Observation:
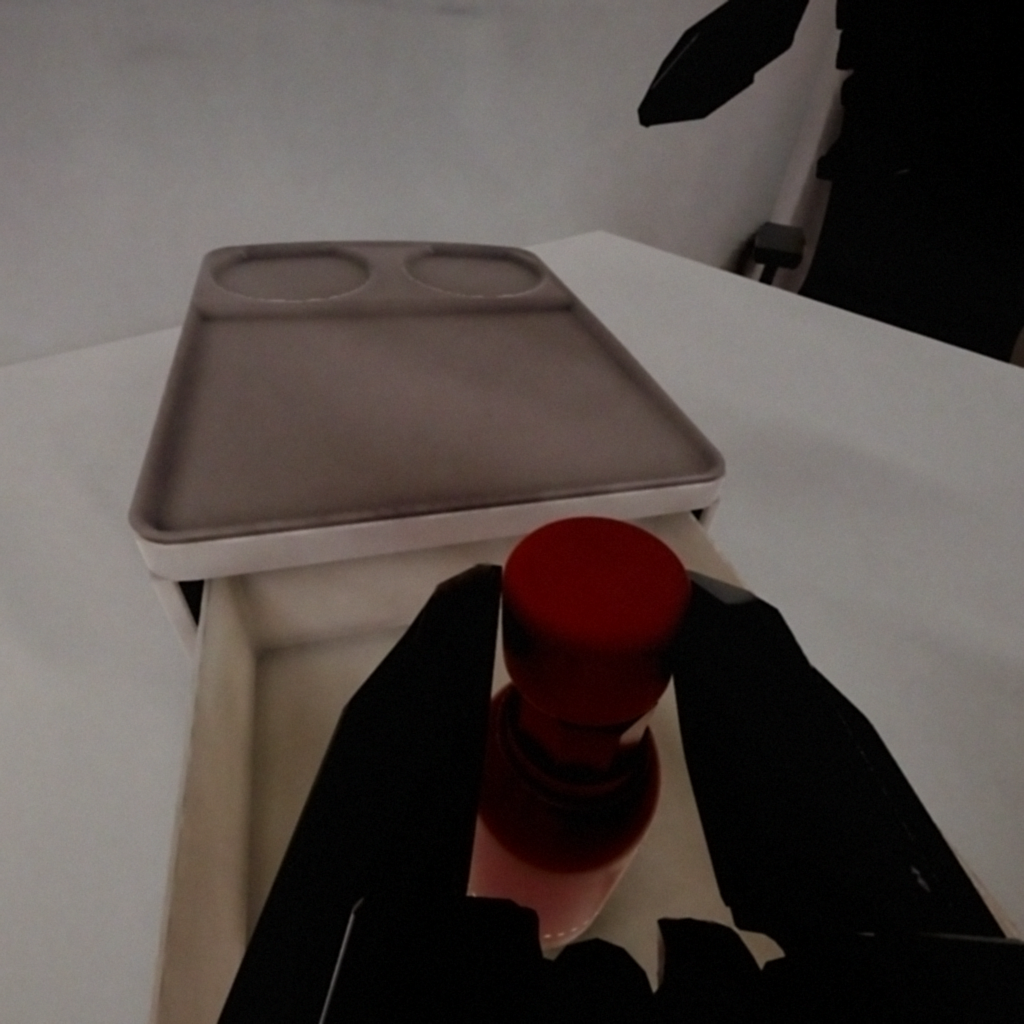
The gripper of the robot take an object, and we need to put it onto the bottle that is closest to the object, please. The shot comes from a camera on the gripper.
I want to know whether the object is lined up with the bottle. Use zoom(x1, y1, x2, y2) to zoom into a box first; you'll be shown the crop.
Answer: zoom(390, 510, 700, 820)
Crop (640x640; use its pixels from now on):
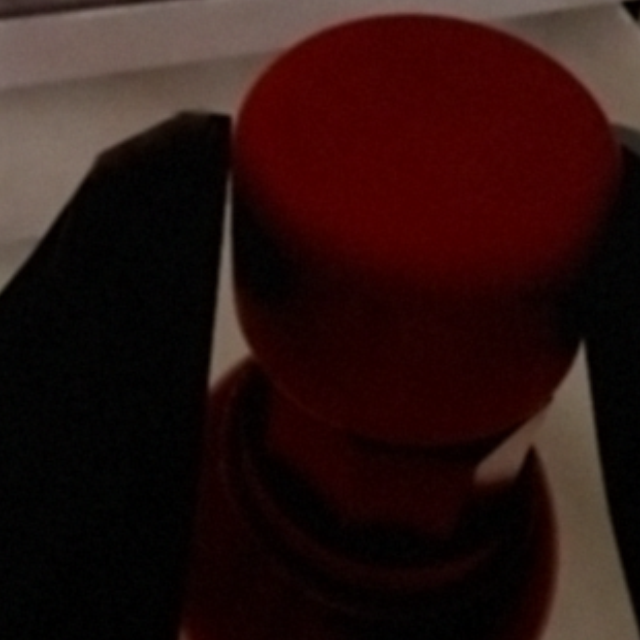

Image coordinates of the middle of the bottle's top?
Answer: (416, 331)

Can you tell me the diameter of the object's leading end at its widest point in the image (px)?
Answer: 353

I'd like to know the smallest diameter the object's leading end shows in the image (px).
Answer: 284

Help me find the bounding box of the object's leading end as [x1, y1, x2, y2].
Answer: [232, 159, 581, 448]

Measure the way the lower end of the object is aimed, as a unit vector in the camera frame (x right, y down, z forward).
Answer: [0.00, 0.77, 0.64]

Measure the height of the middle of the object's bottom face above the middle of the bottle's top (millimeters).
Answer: 3.4

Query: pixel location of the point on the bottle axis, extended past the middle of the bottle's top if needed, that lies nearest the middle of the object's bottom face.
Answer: (423, 308)

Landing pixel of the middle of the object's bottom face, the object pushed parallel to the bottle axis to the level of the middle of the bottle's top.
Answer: (399, 310)

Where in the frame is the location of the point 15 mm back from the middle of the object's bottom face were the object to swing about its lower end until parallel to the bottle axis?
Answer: (438, 174)

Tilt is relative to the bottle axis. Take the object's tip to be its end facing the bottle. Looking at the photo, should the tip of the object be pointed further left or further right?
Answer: It should be pointed further left.

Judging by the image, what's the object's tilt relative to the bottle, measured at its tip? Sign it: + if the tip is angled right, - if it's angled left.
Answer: 5°

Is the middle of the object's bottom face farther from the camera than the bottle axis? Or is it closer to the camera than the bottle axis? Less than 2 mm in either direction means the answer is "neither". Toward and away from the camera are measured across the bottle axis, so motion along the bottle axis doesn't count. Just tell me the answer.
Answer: neither
